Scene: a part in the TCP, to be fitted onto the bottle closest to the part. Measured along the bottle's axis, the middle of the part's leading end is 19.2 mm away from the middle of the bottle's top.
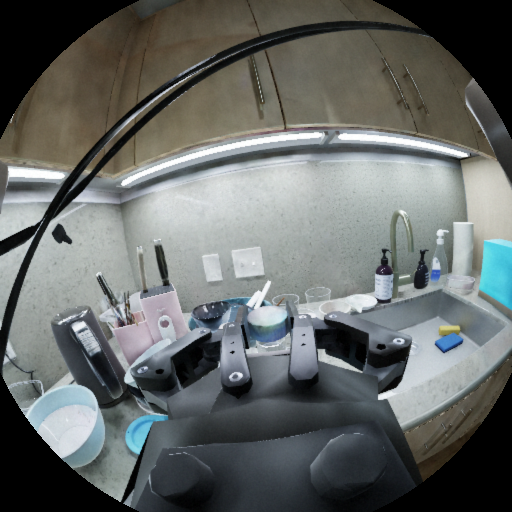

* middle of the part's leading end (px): (269, 330)
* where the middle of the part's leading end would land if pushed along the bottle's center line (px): (271, 348)
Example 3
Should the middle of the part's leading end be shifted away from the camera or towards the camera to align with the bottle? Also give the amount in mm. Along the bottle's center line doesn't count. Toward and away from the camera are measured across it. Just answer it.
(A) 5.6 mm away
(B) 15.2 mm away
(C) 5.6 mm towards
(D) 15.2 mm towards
B
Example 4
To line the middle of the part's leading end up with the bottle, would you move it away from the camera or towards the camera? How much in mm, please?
15.2 mm away
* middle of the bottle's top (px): (270, 338)
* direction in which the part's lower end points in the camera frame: [0.13, 0.97, 0.22]
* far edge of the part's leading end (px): (267, 319)
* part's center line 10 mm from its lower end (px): (268, 320)
